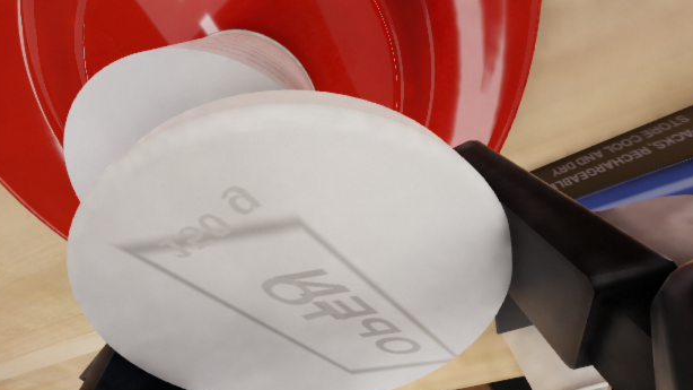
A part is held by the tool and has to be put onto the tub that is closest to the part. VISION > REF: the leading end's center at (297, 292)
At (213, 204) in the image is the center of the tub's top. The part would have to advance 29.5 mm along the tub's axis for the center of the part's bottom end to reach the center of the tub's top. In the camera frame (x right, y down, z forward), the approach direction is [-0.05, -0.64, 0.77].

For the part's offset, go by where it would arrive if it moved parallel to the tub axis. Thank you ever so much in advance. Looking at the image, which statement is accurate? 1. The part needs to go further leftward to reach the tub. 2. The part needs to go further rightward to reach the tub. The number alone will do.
1
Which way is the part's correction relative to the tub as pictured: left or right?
Left
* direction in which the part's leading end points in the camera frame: [-0.03, -0.63, 0.78]
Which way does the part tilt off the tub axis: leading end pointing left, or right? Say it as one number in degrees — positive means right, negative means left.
1
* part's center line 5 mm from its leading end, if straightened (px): (298, 311)
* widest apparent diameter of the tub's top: 290 px
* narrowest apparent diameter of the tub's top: 224 px
